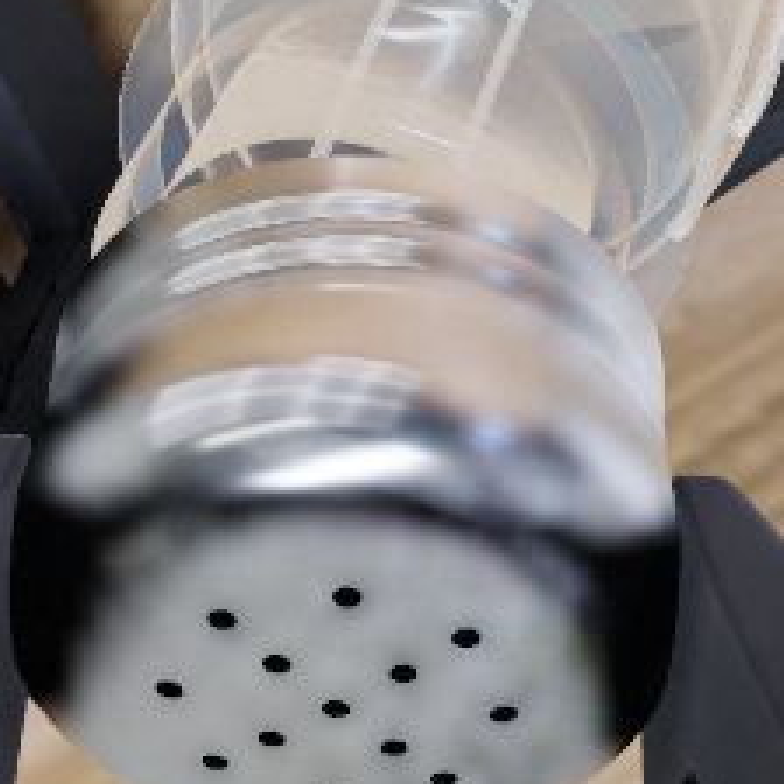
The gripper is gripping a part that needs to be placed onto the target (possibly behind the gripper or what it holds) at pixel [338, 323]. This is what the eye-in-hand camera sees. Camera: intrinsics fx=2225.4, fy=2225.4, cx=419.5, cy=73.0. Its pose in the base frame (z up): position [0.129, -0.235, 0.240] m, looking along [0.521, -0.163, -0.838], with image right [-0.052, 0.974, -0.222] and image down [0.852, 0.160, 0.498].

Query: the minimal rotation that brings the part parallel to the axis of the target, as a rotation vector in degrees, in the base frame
[12, -8, 0]

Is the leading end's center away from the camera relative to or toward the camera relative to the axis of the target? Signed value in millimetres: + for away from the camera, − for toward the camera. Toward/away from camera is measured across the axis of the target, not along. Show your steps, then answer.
Leading end at [359, 381], target at [338, 323]
Gap along the axis ≈ 5.0 mm
Pushed straight on, it lands at [381, 327]
Its miss has a component of 12.3 px toward the camera
Scale that way ≈ 13.57 px/mm
Offset = 12.3 / 13.57 = 0.9 mm
=> -0.9

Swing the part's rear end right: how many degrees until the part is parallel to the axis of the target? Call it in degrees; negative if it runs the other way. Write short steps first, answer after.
Leading end at [359, 381]
20 mm back along its center line: [339, 687]
If it were straight, that would be at [256, 639]
The difference has a component of 95.5 px right
At about 20.9 px/mm, that's 95.5 / 20.9 = 4.6 mm
Its rear end leans asin(4.6 / 20) = 13° that way, so its leading end points left
=> -13

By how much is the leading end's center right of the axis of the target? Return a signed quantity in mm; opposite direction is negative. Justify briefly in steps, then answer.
Leading end at [359, 381], target at [338, 323]
Gap along the axis ≈ 5.0 mm
Pushed straight on, it lands at [381, 327]
Its miss has a component of 40.9 px right
Scale that way ≈ 17.5 px/mm
Offset = 40.9 / 17.5 = 2.3 mm
=> 2.3

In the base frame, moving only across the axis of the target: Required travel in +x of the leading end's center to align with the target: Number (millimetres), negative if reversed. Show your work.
Move right ≈ -2.3 mm, along [0.27, 0.96, 0.00]
Move away from the camera ≈ 0.9 mm, along [0.96, -0.27, 0.00]
x: -2.3 × 0.27 + 0.9 × 0.96 = 0.2 mm
=> 0.2

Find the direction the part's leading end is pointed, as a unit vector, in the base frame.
[-0.13, -0.20, -0.97]

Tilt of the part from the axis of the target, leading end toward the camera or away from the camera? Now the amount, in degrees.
4° toward

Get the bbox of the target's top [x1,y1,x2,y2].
[94, 98, 596, 523]

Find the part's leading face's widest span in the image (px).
605

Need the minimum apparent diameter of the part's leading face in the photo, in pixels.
419
